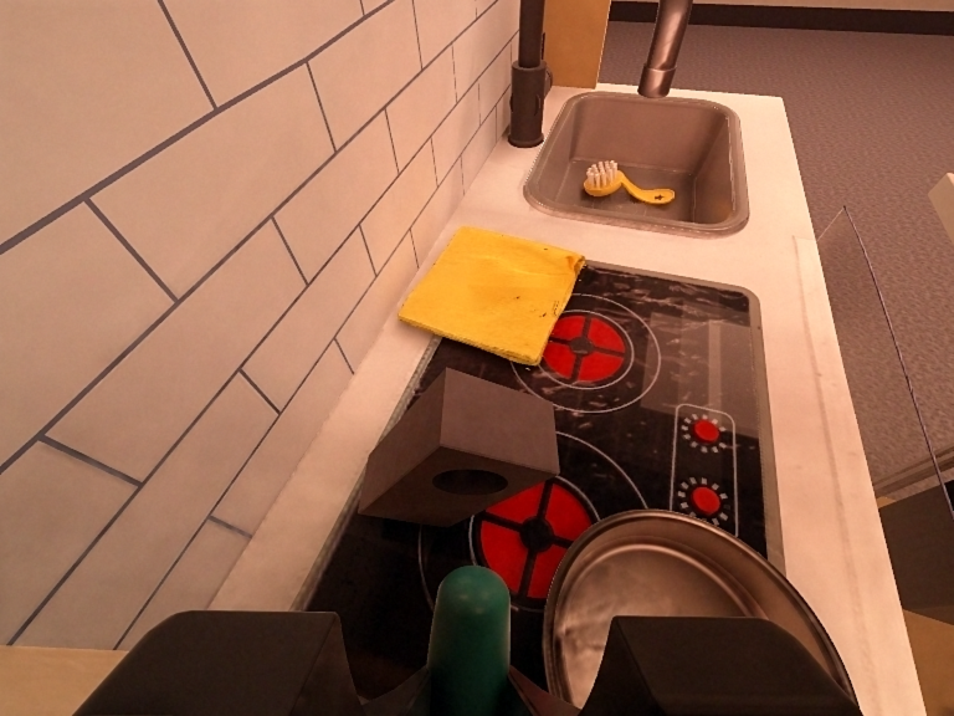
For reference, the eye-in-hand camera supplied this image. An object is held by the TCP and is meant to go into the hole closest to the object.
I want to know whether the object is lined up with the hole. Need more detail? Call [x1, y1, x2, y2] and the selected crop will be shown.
[310, 376, 650, 716]
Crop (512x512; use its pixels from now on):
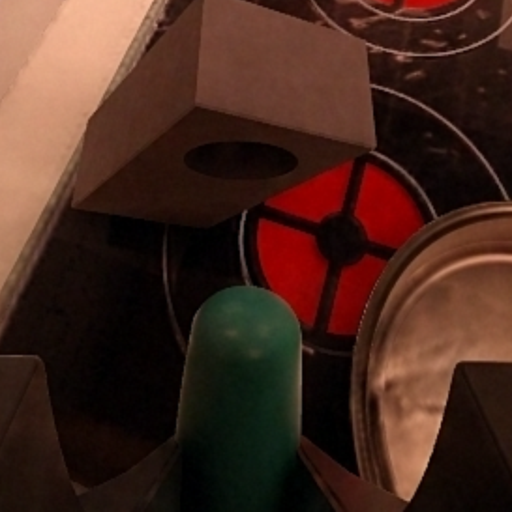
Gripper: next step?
Tilt the object's back end 32.8 deg closer to the camera, pivoting on its leading end. Shift the object 2.2 mm left and 5.2 mm closer to the camera. Then guide it straight in.
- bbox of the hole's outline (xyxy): [183, 141, 298, 180]
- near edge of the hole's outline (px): [241, 141]
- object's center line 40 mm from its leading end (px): [239, 496]
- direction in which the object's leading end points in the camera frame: [0.04, -1.00, 0.06]
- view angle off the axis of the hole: 71.1 deg
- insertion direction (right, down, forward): [0.02, -0.81, 0.59]
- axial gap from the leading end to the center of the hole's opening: 25.8 mm
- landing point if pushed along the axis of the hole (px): [250, 169]
